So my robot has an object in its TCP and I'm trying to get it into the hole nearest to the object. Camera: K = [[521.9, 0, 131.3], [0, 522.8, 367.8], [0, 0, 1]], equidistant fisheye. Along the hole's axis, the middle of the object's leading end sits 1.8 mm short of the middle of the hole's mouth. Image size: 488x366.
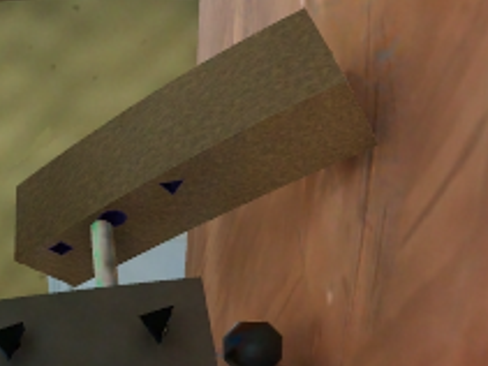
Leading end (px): (101, 226)
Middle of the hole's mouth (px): (112, 218)
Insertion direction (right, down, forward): [-0.09, -0.94, 0.33]
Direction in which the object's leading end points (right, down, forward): [-0.10, -0.92, 0.37]
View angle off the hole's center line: 54.1°
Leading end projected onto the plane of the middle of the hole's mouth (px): (101, 222)

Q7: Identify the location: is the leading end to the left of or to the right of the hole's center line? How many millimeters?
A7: 4.1 mm left

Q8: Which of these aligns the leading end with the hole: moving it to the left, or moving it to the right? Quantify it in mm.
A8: 4.1 mm right

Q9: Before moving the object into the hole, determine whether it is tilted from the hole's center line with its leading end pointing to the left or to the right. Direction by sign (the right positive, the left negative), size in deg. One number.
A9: -0.5
